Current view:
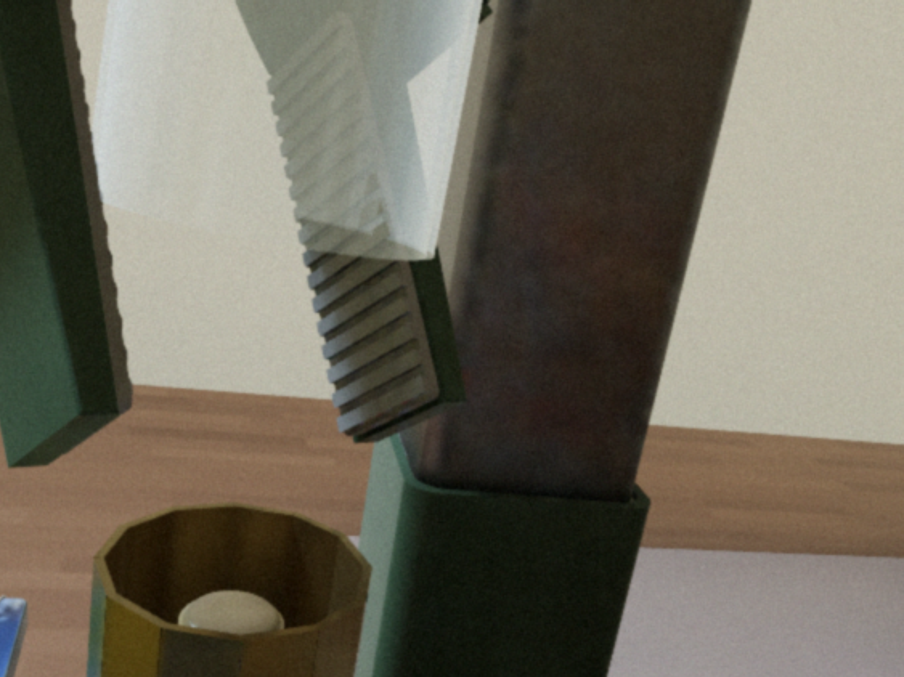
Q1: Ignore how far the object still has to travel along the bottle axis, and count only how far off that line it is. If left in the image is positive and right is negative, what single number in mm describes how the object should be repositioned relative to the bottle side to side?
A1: -1.3 mm
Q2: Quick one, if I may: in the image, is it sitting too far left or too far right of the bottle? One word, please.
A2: left
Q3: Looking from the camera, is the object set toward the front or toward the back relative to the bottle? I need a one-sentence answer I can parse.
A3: It is set toward the back.
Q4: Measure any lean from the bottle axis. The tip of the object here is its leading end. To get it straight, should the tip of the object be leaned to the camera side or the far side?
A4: Lean it 4° to the far side.
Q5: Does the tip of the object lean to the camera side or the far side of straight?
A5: It leans to the camera side, by 4°.
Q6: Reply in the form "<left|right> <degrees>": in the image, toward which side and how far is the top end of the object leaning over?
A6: right 3
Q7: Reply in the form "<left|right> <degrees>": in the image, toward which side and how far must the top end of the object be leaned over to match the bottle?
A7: left 3
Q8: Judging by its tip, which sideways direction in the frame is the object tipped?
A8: Left
